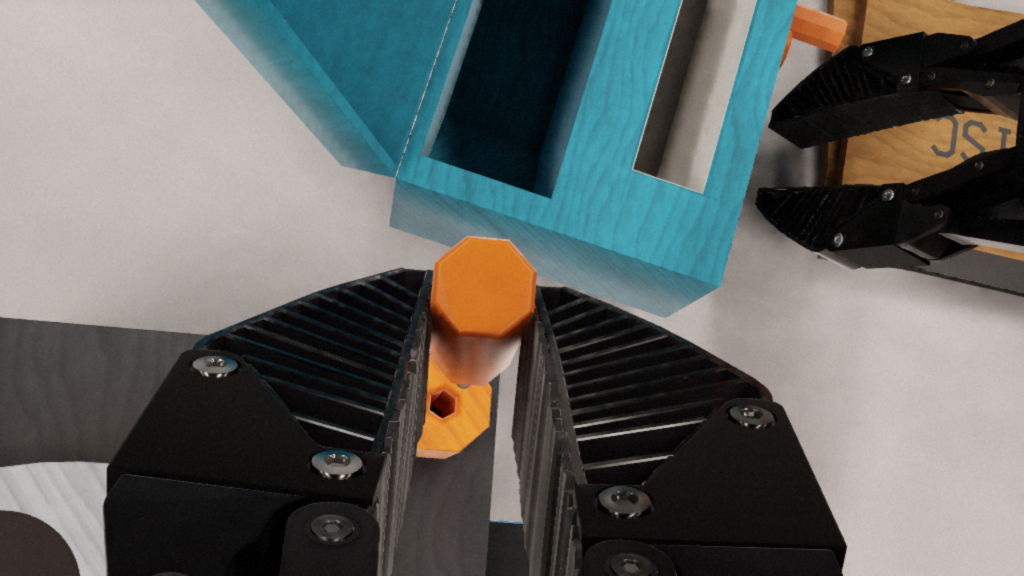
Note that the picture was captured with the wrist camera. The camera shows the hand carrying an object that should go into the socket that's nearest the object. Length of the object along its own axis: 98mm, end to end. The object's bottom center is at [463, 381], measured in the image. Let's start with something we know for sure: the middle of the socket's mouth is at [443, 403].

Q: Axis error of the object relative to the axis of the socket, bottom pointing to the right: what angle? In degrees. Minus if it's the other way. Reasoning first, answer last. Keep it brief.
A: Bottom at [463, 381]
50 mm back along its center line: [471, 344]
If it were straight, that would be at [491, 353]
The difference has a component of 19.4 px to the left
At about 5.67 px/mm, that's 19.4 / 5.67 = 3.4 mm
Its back end leans asin(3.4 / 50) = 4° that way, so its bottom points to the right
Answer: 4
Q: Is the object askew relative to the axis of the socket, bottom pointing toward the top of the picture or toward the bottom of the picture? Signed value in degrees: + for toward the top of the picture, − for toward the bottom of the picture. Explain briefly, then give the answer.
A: Bottom at [463, 381]
50 mm back along its center line: [471, 344]
If it were straight, that would be at [491, 353]
The difference has a component of 8.3 px toward the top of the picture
At about 5.66 px/mm, that's 8.3 / 5.66 = 1.5 mm
Its back end leans asin(1.5 / 50) = 2° that way, so its bottom points toward the bottom of the picture
Answer: -2
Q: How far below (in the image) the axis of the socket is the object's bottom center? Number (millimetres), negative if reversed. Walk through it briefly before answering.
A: Bottom at [463, 381], socket at [443, 403]
Gap along the axis ≈ 17.8 mm
Pushed straight in, it lands at [456, 389]
Its miss has a component of 13.8 px toward the top of the picture
Scale that way ≈ 4.29 px/mm
Offset = 13.8 / 4.29 = 3.2 mm
Answer: -3.2
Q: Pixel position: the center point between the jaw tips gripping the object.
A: [474, 358]
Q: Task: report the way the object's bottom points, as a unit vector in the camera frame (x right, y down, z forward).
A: [-0.07, 0.21, 0.97]
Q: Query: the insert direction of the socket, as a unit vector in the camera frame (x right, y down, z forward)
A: [-0.14, 0.18, 0.97]
